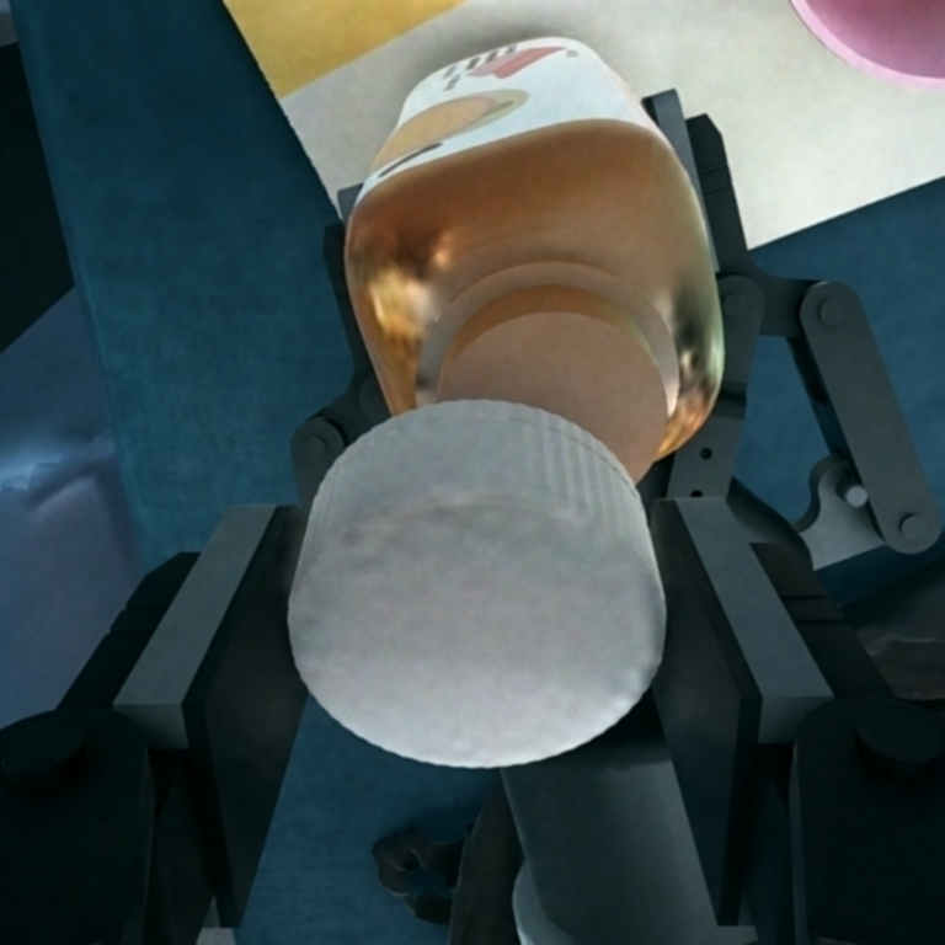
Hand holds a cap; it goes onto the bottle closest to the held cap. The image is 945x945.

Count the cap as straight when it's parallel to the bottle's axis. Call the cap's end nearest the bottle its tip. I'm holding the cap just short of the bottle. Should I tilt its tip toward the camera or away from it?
Away from the camera.
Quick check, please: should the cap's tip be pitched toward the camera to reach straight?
No
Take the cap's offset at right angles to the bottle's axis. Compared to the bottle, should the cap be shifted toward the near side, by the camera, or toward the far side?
Toward the near side, 2 mm.
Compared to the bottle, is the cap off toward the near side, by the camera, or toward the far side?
Toward the far side, 2 mm.
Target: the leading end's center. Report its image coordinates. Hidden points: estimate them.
(477, 543)
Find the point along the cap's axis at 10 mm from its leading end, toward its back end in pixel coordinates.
(477, 601)
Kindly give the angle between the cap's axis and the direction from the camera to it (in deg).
38
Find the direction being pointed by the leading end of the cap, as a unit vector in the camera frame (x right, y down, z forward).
[0.01, -0.56, 0.83]
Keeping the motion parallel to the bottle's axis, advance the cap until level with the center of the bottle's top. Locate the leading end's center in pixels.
(478, 440)
